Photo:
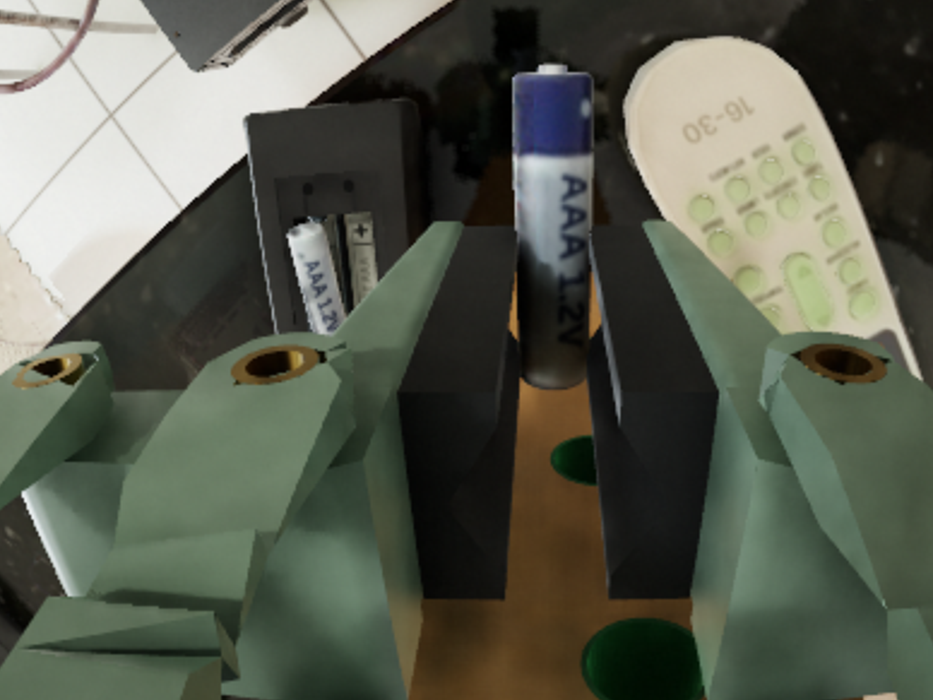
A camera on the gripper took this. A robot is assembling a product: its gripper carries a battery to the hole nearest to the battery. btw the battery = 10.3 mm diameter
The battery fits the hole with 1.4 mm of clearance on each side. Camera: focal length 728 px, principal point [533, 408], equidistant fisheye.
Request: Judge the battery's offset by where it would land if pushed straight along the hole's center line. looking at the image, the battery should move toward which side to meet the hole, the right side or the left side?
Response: the right side
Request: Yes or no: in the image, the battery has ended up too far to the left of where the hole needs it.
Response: Yes
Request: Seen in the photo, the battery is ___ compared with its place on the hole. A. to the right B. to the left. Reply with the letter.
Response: B
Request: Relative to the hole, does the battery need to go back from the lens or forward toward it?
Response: Forward toward the lens, 2.1 mm.
